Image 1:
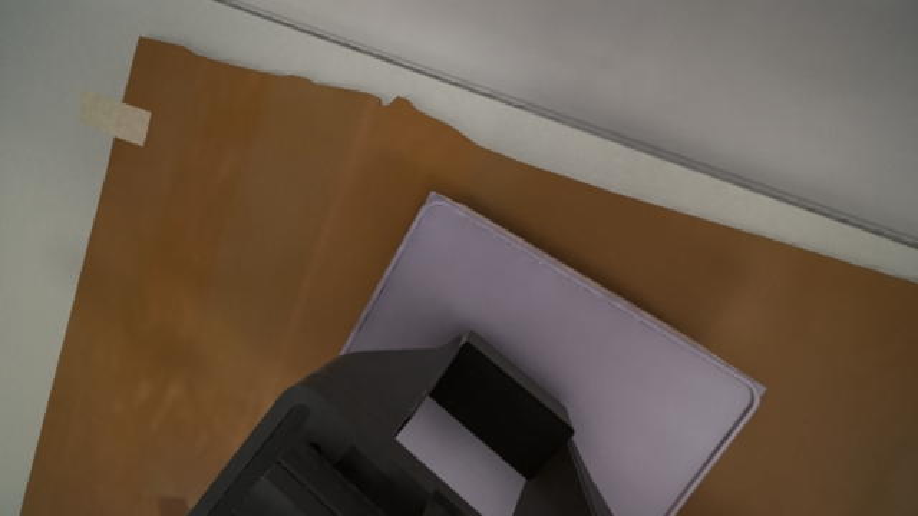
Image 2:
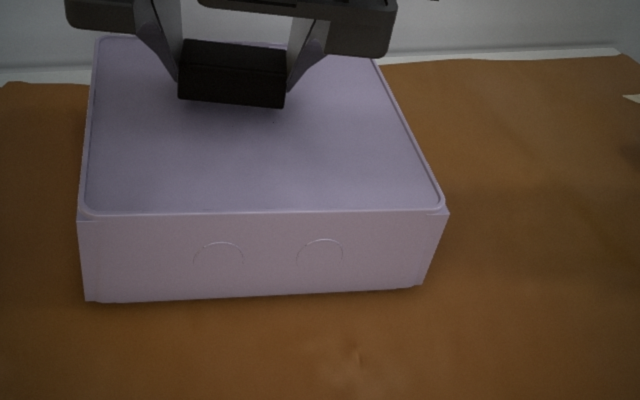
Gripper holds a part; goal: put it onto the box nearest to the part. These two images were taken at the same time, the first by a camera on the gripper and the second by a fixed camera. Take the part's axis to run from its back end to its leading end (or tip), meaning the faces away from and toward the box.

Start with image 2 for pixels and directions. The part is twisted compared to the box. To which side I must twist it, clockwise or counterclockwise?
Counterclockwise
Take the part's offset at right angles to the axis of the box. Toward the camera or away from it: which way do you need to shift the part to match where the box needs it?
Toward
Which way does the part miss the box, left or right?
left
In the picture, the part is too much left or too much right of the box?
Too much left
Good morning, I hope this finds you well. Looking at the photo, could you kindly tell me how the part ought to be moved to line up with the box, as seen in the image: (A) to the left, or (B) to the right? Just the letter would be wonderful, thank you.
B
